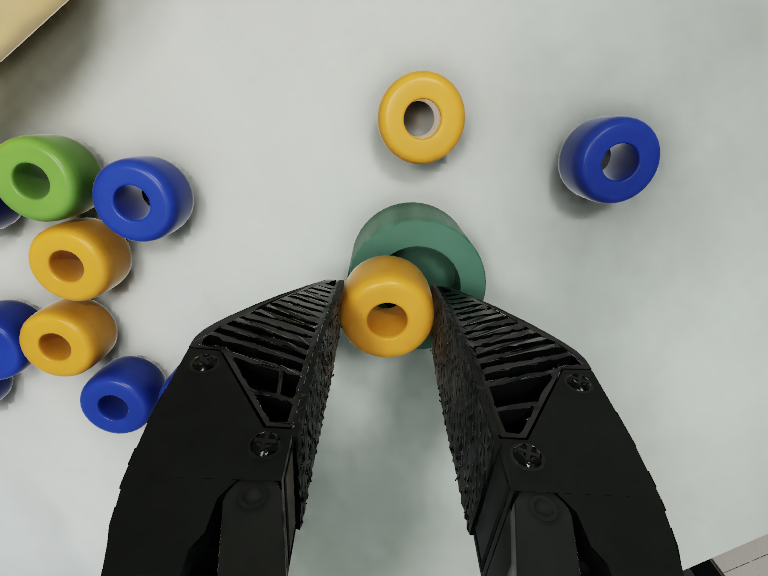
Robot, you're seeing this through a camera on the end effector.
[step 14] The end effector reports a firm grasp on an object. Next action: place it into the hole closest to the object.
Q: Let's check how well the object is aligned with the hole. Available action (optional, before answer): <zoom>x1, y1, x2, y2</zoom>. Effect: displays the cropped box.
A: <zoom>250, 180, 500, 430</zoom>
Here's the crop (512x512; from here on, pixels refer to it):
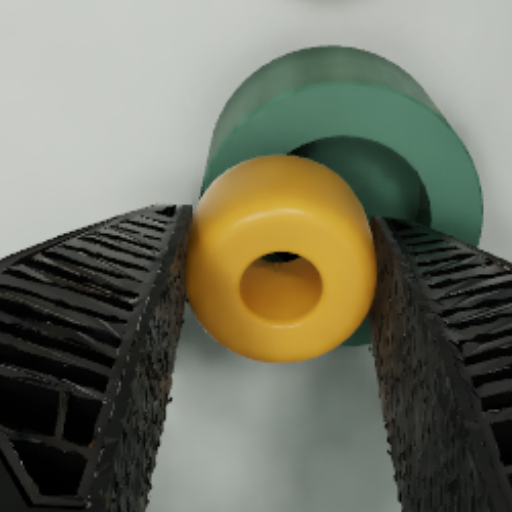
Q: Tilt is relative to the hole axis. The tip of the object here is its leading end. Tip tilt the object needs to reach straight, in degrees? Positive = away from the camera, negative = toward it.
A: +5°
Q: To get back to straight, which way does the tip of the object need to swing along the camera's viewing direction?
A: Away from the camera
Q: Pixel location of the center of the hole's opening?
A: (340, 223)
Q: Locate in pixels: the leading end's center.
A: (278, 229)
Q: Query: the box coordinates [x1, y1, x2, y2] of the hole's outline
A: [250, 136, 430, 304]
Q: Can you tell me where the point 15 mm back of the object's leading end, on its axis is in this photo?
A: (280, 275)
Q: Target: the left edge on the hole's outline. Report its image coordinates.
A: (251, 234)
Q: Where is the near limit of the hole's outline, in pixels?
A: (330, 136)
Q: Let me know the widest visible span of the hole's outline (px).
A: 181 px
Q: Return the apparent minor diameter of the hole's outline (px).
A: 167 px
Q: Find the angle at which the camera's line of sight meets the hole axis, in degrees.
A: 22 degrees
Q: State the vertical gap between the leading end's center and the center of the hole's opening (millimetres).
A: 1.3 mm
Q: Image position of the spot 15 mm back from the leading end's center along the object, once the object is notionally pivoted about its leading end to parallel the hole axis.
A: (280, 267)
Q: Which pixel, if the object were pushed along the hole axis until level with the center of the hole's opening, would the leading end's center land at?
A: (278, 226)
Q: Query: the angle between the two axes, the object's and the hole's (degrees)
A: 5 degrees
